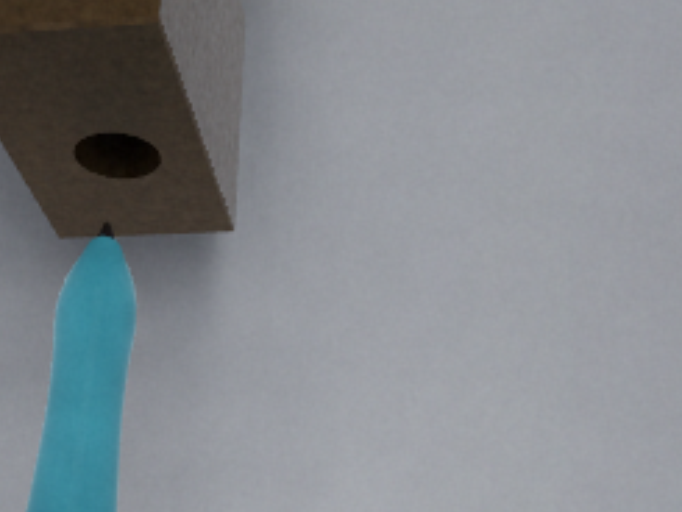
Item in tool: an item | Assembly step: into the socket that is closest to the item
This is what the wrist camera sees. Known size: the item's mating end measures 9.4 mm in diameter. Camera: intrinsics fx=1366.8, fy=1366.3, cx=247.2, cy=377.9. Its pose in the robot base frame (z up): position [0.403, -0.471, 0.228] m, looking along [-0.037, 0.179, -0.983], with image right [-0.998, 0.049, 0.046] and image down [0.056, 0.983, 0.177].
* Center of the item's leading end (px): (107, 222)
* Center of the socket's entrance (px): (117, 156)
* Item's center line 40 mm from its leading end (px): (77, 466)
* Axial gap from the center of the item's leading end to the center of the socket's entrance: 10.8 mm
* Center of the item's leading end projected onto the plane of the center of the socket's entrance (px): (114, 147)
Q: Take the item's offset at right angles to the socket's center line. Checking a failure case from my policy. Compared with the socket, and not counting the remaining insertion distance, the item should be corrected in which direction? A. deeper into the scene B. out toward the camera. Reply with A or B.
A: A
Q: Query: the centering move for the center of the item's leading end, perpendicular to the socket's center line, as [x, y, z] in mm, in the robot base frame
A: [-0.2, 1.2, -1.8]
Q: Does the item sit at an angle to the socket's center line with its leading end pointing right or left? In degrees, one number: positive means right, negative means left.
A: 1.2
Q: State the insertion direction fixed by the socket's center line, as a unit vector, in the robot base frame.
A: [-0.11, -0.84, -0.53]
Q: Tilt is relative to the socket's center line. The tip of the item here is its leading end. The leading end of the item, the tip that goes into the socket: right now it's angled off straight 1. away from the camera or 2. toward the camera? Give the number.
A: 1
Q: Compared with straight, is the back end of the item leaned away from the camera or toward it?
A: Toward the camera
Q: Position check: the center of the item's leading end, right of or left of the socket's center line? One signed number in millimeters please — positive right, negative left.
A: -0.5
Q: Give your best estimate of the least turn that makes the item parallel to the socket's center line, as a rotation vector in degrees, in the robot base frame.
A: [-22, 3, 0]
